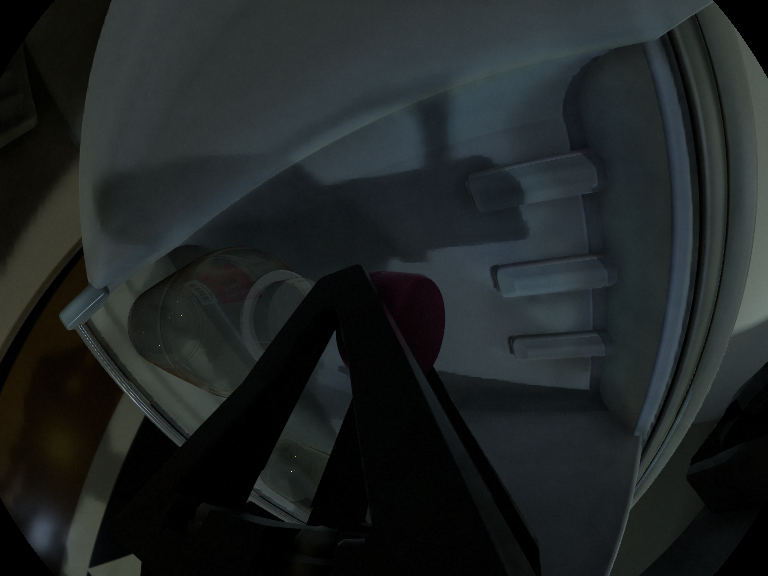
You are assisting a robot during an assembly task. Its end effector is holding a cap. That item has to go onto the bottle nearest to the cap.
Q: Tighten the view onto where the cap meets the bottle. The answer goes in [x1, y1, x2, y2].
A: [200, 190, 460, 450]
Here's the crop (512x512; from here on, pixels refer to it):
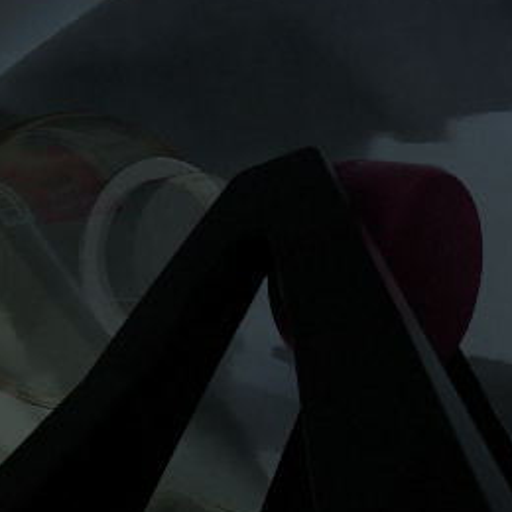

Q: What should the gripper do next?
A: Tilt the cap's back end 11° up in the image, pivoting on its leading end. Shift the cap 1.9 mm up in the image and 13.1 mm toward the camera. Then push it straight on.
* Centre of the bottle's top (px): [205, 255]
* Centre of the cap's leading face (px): [341, 263]
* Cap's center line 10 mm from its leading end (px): [397, 274]
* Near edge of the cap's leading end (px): [265, 266]
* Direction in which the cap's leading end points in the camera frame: [-0.79, -0.08, 0.61]
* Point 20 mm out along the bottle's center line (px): [306, 250]
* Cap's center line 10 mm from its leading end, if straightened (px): [399, 260]
